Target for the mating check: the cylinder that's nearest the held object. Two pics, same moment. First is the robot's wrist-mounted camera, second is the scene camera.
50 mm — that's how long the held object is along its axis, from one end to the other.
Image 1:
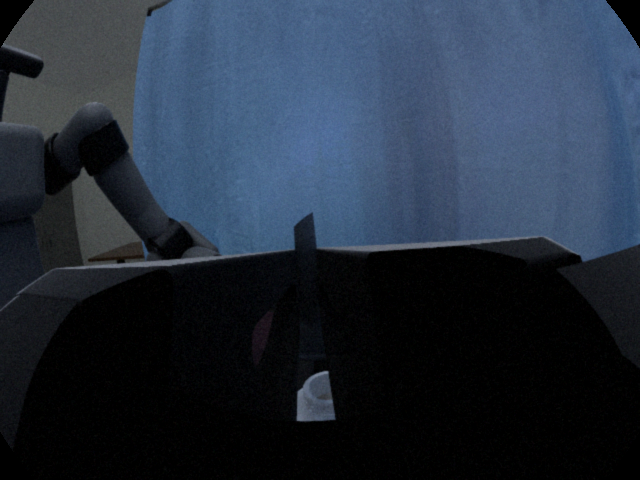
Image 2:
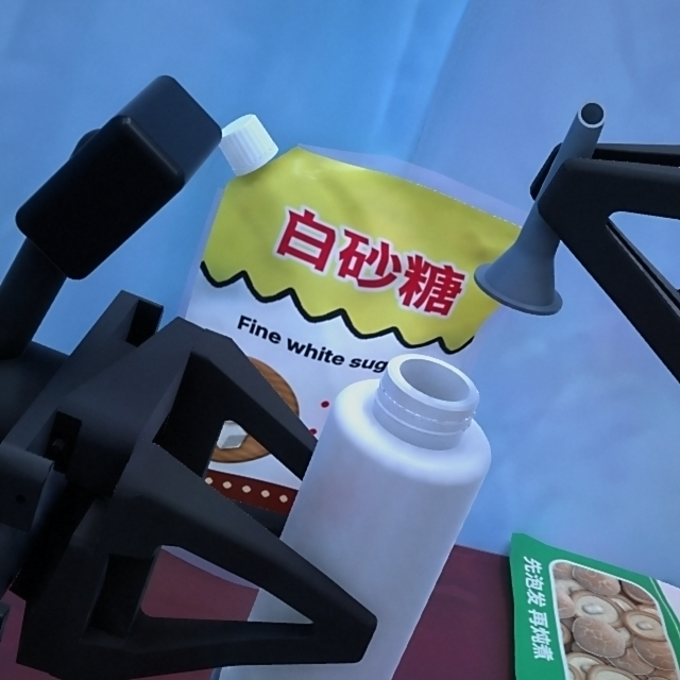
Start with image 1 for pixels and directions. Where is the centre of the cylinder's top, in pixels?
(328, 386)
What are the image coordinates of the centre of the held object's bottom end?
(313, 343)
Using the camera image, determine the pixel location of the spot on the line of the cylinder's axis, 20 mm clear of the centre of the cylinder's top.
(326, 353)
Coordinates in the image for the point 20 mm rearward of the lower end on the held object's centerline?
(309, 296)
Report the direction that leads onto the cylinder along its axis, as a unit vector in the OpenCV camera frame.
[0.07, 0.98, 0.20]
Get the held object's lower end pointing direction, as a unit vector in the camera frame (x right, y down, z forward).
[0.06, 0.98, 0.18]
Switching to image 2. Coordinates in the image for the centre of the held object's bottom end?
(517, 290)
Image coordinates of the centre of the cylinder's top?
(434, 379)
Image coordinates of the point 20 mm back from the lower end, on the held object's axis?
(547, 218)
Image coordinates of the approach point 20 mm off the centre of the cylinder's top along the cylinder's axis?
(463, 313)
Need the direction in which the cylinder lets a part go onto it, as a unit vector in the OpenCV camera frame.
[-0.33, 0.83, 0.45]
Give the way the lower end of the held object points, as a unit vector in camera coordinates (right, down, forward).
[-0.31, 0.84, 0.45]
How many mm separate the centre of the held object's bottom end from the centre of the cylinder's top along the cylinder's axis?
32.0 mm
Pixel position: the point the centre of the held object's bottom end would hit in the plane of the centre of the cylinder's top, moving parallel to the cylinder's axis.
(468, 397)
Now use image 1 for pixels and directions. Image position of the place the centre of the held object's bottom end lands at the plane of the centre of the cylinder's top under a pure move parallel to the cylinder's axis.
(319, 399)
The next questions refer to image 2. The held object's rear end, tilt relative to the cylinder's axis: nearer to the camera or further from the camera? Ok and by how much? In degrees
0°
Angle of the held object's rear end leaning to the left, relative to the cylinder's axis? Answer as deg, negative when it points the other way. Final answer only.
1
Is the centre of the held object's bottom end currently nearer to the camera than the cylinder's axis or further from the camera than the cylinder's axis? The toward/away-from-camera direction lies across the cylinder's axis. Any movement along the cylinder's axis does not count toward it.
Nearer
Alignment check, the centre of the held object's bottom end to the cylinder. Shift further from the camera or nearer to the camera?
Further
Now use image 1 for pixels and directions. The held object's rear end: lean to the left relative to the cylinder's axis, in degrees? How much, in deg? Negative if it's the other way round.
-1
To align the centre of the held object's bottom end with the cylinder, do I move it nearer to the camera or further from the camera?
Further
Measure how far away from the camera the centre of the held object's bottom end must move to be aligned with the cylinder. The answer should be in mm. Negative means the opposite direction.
8.6
